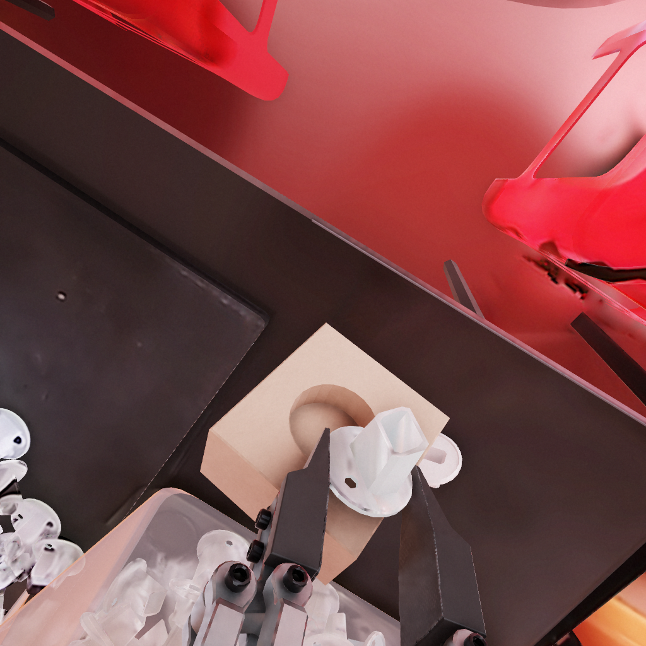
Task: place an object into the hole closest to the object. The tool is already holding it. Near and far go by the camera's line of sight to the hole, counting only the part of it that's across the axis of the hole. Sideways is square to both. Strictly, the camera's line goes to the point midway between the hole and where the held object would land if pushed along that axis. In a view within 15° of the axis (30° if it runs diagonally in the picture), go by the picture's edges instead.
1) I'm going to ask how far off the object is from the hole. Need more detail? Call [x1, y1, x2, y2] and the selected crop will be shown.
[240, 306, 580, 646]
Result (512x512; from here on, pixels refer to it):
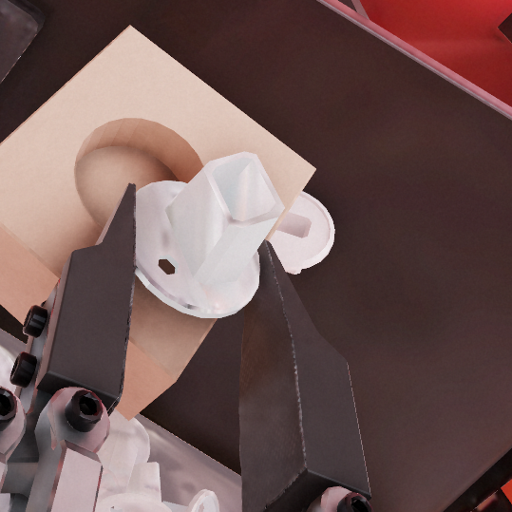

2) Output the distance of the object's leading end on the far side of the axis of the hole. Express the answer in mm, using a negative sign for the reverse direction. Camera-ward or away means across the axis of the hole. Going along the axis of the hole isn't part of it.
-12

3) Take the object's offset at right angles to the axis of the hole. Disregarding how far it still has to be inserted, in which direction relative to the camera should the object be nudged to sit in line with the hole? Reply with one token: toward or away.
away

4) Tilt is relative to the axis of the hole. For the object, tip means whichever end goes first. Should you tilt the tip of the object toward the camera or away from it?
away

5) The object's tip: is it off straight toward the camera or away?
Toward, by 15°.

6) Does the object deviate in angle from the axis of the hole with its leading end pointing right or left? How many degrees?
left, 1°

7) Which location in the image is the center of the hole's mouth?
(142, 178)

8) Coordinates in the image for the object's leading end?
(188, 248)

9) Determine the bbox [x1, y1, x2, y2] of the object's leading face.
[119, 186, 256, 319]

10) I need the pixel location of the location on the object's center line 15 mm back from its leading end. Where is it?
(220, 208)

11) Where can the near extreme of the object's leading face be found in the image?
(157, 299)

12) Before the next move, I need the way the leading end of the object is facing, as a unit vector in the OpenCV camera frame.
[-0.40, 0.72, 0.57]

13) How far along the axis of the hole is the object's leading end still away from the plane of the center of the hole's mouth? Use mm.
8 mm

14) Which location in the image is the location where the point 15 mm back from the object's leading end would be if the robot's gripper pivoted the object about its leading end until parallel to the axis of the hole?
(212, 220)

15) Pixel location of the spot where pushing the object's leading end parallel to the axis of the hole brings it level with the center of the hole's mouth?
(177, 261)
